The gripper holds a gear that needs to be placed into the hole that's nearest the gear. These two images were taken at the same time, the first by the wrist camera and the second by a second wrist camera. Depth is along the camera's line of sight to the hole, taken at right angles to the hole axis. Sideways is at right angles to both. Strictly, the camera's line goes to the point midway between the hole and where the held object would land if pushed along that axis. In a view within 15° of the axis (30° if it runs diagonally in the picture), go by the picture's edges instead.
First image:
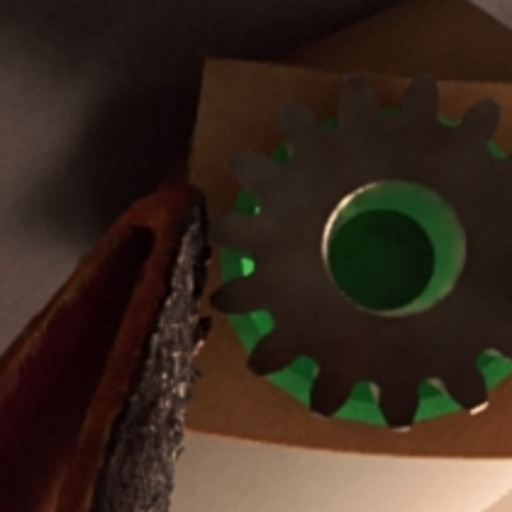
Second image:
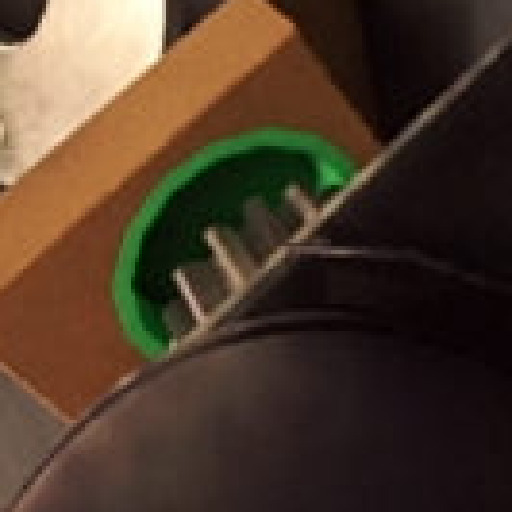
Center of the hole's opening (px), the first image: (388, 269)
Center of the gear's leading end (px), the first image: (381, 260)
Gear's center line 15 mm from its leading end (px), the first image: (388, 253)
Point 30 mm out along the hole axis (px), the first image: (392, 292)
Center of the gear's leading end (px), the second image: (274, 279)
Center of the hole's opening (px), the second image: (248, 255)
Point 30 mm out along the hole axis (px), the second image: (322, 365)
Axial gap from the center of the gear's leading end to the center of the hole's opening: 7.0 mm
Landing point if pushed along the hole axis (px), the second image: (258, 256)
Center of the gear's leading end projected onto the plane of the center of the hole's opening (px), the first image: (381, 256)

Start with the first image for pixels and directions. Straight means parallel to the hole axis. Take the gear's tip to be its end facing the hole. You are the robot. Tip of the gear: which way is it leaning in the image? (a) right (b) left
b

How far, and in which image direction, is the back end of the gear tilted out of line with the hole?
3° to the right

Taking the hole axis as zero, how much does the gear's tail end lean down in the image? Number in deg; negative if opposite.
-8

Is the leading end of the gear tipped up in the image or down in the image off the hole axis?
Down

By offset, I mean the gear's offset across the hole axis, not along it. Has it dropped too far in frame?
No

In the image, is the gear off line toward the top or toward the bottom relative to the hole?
Toward the top
